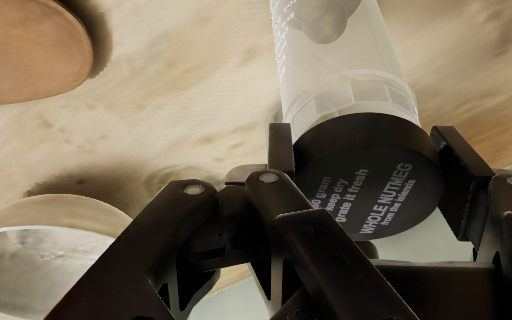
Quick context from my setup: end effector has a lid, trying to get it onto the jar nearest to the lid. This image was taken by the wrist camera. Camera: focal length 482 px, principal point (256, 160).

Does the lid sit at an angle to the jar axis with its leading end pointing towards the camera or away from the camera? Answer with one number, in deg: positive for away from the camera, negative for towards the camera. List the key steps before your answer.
Leading end at (359, 167)
10 mm back along its center line: (362, 190)
If it were straight, that would be at (365, 191)
The difference has a component of 1.2 px towards the camera
At about 1.75 px/mm, that's 1.2 / 1.75 = 0.7 mm
Its back end leans asin(0.7 / 10) = 4° that way, so its leading end points away from the camera
Answer: 4

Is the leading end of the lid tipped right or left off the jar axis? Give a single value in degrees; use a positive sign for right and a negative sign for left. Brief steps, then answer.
Leading end at (359, 167)
10 mm back along its center line: (362, 190)
If it were straight, that would be at (365, 191)
The difference has a component of 3.1 px left
At about 3.15 px/mm, that's 3.1 / 3.15 = 1.0 mm
Its back end leans asin(1.0 / 10) = 6° that way, so its leading end points right
Answer: 6

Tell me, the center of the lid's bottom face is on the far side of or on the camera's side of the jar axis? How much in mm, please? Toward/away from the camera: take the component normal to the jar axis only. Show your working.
Leading end at (359, 167), jar at (355, 149)
Gap along the axis ≈ 2.9 mm
Pushed straight on, it lands at (357, 160)
Its miss has a component of 11.4 px away from the camera
Scale that way ≈ 1.85 px/mm
Offset = 11.4 / 1.85 = 6.2 mm
Answer: Far side, 6.2 mm

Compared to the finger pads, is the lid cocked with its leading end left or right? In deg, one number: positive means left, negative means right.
-1
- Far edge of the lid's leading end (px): (370, 210)
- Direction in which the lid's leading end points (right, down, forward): [0.04, -0.74, 0.67]
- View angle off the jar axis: 51°
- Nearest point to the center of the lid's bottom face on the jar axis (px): (357, 156)
